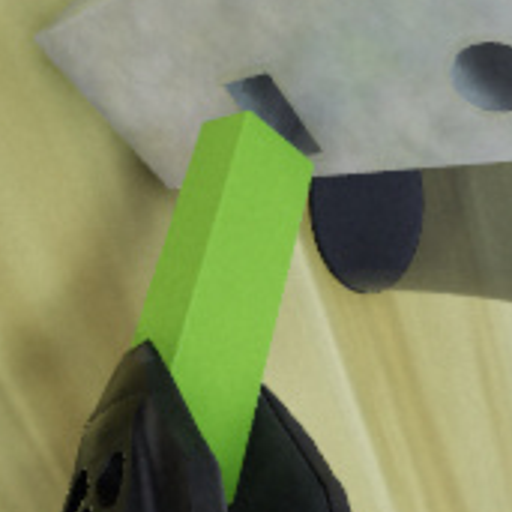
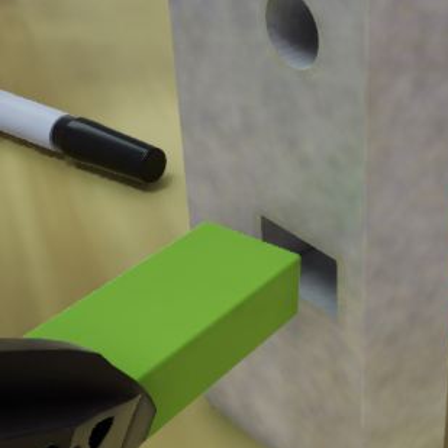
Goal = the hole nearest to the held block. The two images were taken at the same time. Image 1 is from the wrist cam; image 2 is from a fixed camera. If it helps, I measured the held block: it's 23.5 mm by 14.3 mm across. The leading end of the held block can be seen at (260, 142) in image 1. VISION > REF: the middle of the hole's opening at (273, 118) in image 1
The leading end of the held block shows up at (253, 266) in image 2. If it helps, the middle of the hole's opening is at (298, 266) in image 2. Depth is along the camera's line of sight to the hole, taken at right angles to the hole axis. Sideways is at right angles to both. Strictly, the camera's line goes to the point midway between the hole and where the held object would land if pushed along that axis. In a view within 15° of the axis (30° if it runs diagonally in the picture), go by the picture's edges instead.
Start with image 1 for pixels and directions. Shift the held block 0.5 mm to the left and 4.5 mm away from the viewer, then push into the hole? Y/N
No. Swing the held block's tail end 17° to the left and 5° toward the viewer, pivoting on its leading end. Then make that move, and slide it straight in.
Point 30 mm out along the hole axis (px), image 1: (208, 213)
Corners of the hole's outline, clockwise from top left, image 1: (222, 84), (267, 72), (323, 152), (277, 158)
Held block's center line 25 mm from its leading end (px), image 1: (231, 245)
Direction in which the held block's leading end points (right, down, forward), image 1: [0.24, -0.91, 0.35]
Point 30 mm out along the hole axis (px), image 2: (181, 326)
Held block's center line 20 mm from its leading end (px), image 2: (192, 310)
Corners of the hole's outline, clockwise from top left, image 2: (260, 214), (337, 261), (337, 320), (263, 271)
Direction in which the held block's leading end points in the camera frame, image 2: [0.42, -0.40, 0.81]
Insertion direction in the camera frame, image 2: [0.67, -0.37, 0.65]
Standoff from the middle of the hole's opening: 10.5 mm
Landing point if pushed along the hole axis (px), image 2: (292, 247)
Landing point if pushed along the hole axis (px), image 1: (281, 110)
